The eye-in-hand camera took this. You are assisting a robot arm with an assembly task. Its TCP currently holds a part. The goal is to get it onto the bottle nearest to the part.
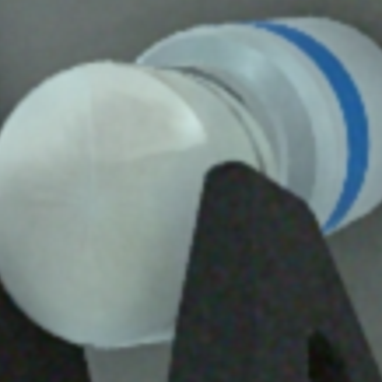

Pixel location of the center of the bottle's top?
(177, 162)

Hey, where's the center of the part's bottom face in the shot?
(156, 205)

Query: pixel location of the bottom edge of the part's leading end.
(186, 338)

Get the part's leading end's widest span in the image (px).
269 px

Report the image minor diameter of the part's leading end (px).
234 px

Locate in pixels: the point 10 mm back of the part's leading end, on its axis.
(105, 204)

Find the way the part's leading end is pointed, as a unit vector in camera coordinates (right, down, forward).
[0.50, 0.03, 0.87]

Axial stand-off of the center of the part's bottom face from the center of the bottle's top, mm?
9 mm

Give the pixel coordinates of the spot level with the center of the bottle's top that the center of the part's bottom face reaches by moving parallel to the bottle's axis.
(196, 192)

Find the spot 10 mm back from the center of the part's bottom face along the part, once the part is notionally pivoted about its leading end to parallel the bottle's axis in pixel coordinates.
(104, 222)

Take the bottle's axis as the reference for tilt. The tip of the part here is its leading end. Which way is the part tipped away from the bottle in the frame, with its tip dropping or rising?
dropping

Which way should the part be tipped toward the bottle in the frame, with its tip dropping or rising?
rising

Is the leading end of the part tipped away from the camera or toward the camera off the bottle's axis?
Away

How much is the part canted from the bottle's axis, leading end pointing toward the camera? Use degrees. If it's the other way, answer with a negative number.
-3

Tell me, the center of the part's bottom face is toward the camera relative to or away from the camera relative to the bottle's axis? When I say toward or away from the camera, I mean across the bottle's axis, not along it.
Toward

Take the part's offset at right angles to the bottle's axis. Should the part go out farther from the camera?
Yes
